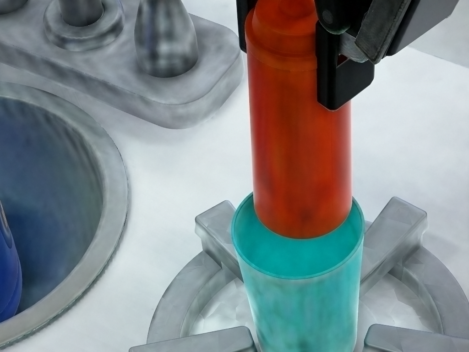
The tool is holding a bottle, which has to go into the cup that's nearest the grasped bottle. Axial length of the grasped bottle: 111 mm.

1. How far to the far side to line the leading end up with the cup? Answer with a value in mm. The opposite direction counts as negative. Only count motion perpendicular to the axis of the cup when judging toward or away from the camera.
-7.7
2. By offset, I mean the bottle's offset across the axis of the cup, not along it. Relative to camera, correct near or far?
Near
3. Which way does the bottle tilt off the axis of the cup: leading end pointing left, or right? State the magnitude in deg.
Left, 1°
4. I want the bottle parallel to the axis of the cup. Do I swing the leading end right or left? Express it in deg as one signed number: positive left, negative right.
-1
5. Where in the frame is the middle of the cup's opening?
[297, 226]
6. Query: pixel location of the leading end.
[302, 203]
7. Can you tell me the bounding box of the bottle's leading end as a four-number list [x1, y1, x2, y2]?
[254, 168, 351, 241]
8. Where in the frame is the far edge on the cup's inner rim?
[294, 178]
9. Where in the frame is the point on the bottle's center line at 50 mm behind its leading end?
[297, 106]
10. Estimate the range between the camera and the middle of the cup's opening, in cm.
57.6 cm
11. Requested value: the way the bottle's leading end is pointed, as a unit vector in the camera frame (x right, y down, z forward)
[0.07, 0.67, 0.74]
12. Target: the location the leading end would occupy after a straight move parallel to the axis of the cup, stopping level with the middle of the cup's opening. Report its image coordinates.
[303, 209]
